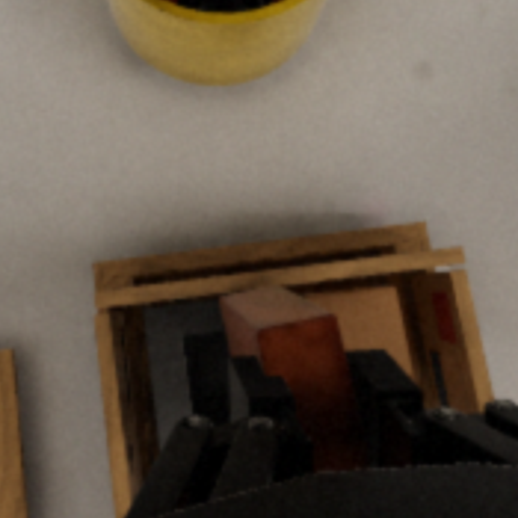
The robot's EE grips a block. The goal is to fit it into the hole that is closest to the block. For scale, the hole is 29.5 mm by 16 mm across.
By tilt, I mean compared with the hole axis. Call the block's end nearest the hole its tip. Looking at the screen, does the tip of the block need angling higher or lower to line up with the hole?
Lower

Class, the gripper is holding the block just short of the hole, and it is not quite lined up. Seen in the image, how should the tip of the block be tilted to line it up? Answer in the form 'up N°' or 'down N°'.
down 6°

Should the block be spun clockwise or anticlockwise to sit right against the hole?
clockwise

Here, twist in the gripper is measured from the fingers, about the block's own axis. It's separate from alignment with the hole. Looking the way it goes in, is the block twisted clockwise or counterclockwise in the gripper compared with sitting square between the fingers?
It's twisted counterclockwise in the gripper.

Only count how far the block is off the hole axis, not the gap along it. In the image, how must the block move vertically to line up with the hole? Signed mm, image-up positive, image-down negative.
-11 mm

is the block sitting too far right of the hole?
yes

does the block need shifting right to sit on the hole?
no

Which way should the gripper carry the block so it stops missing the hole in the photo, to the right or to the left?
It should carry it to the left.

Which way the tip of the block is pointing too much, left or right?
It points too much to the left.

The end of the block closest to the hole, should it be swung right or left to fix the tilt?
It should be swung right.

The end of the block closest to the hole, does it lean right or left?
It leans left.
